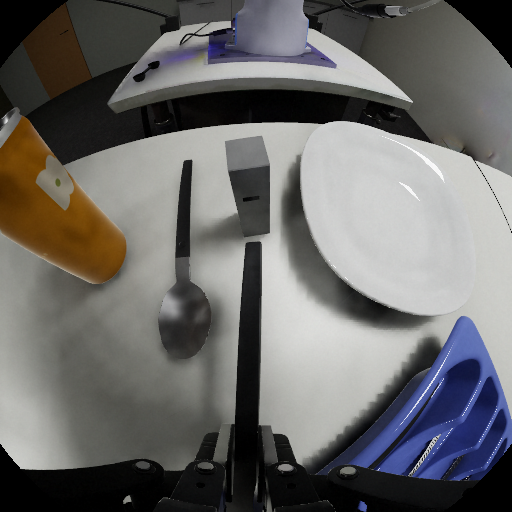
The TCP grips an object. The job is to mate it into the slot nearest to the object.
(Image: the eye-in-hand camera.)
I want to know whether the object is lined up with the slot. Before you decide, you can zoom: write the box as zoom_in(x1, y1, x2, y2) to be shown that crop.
zoom_in(180, 160, 320, 300)
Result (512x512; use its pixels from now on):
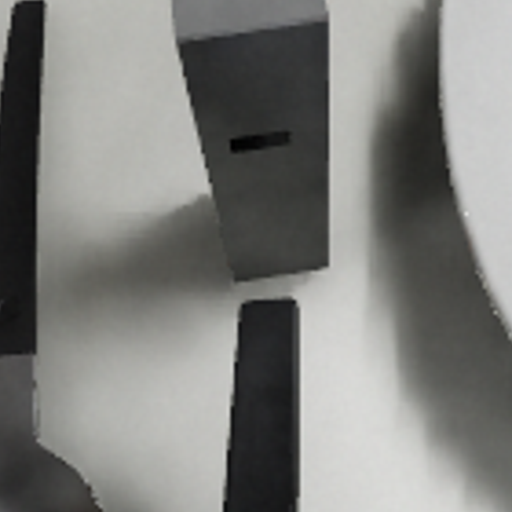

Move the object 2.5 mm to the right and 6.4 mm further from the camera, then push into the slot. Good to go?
No. Swing the object's rear end 10° to the right and 2° further from the camera, pivoting on its leading end. Turn it 11° clockwise, as seen from its rear end. Then make that move, and guide it straight in.

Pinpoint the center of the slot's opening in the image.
[260, 141]

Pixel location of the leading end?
[270, 300]

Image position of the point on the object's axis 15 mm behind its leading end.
[265, 398]

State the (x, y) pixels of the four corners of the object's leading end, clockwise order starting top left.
[239, 297], [296, 293], [301, 302], [245, 306]

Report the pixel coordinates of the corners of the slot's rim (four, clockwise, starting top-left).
[229, 139], [290, 129], [291, 144], [231, 153]

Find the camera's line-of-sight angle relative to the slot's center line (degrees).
54

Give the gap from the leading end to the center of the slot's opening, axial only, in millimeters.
32.4

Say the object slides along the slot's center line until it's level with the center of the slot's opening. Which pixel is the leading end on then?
[242, 121]

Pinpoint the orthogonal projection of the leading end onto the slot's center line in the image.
[289, 314]
